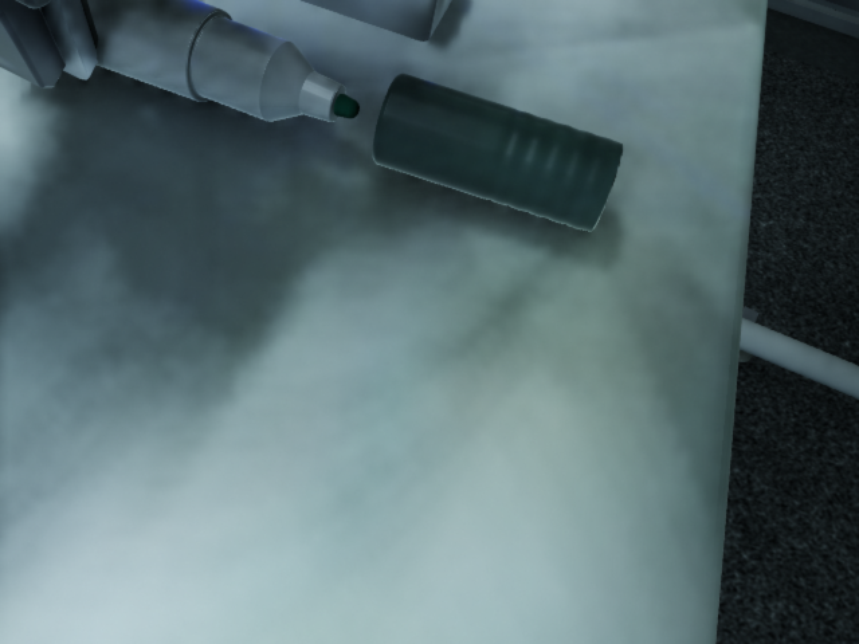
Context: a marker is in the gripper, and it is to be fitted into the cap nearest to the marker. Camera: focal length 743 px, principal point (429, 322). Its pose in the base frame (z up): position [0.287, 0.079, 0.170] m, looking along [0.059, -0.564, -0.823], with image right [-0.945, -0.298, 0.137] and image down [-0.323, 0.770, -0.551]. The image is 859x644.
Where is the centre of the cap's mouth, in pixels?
(387, 118)
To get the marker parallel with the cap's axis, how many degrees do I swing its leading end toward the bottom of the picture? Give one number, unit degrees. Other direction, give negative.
-2.5
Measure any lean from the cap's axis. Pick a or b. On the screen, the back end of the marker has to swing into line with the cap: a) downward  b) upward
a
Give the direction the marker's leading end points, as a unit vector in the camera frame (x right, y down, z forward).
[0.92, 0.38, -0.13]
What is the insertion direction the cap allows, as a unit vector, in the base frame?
[-1.00, 0.00, 0.01]
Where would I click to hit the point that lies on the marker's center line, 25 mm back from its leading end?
(237, 66)
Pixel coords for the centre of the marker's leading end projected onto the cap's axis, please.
(361, 110)
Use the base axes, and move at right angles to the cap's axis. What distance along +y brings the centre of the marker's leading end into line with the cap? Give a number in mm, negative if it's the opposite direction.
-1.8
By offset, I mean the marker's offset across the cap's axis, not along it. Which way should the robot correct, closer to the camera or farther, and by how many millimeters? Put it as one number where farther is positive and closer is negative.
+2.1 mm
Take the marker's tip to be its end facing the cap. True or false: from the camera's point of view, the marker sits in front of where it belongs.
True
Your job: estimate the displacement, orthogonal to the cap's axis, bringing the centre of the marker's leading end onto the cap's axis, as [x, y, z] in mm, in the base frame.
[0.0, -1.8, -1.1]
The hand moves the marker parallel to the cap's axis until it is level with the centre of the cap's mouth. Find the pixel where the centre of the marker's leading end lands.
(385, 120)
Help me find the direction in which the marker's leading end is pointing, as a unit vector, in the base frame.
[-1.00, 0.09, 0.02]
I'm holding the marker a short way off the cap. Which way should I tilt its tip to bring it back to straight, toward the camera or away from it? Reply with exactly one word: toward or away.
away
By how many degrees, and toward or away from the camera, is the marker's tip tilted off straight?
4.3 degrees, toward the camera.
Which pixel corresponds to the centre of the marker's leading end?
(358, 111)
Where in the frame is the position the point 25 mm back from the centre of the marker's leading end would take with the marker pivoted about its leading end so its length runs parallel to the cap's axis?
(231, 70)
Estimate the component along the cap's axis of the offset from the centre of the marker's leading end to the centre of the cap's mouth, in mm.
5.2
